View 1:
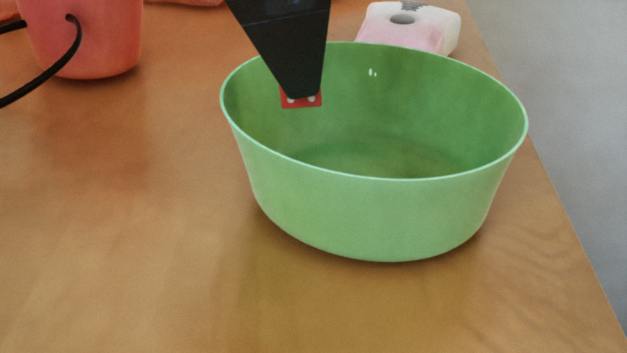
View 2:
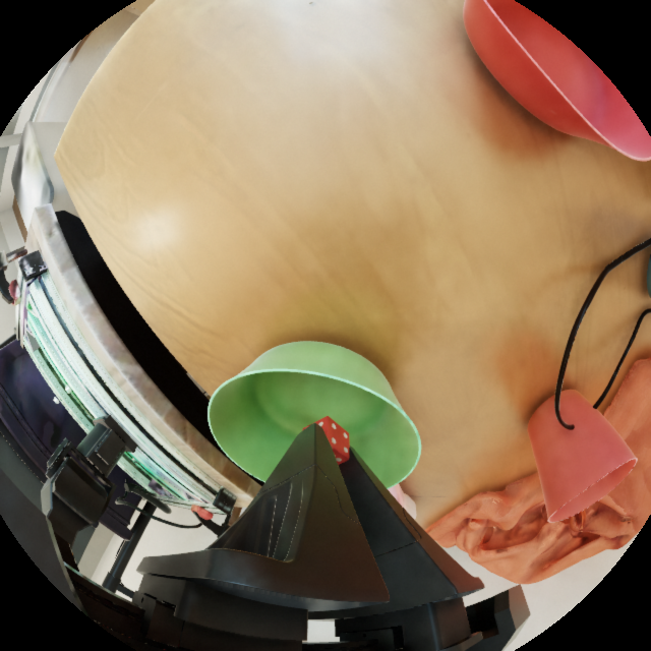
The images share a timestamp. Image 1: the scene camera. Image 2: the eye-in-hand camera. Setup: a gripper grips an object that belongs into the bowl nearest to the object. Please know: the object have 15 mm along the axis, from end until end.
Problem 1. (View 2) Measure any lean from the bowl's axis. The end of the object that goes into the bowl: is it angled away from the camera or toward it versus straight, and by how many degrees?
Away from the camera, 3°
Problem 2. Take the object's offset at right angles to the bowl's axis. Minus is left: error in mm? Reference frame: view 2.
5.7 mm
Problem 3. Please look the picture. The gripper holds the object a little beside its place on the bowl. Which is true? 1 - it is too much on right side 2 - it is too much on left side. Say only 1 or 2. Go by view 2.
1
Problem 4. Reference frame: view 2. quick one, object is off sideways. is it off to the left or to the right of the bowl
to the right
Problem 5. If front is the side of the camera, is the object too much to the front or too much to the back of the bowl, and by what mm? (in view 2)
Too much to the front, 34.6 mm.
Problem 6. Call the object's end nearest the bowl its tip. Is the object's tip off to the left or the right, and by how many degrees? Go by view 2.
The left, 5°
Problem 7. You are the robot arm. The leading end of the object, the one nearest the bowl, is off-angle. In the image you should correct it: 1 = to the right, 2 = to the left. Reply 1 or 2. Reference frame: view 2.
1
